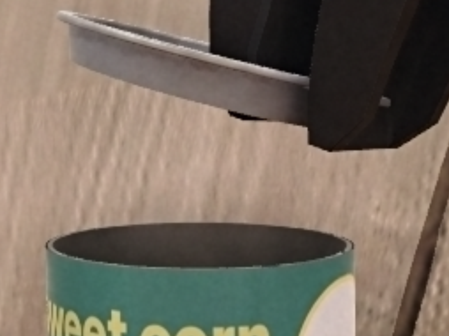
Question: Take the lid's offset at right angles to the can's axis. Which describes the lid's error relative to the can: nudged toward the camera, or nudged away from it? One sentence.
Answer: It's nudged toward the camera.
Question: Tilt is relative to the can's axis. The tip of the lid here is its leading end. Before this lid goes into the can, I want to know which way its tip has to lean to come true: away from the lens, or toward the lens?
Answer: Toward the lens
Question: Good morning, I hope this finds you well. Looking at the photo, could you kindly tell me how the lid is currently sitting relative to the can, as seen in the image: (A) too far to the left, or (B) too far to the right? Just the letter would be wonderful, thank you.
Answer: B
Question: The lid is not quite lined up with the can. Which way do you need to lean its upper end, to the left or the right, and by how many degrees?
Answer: To the left, 16°
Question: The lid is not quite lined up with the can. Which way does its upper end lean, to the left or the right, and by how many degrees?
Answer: To the right, 16°
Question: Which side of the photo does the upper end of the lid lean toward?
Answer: The right.
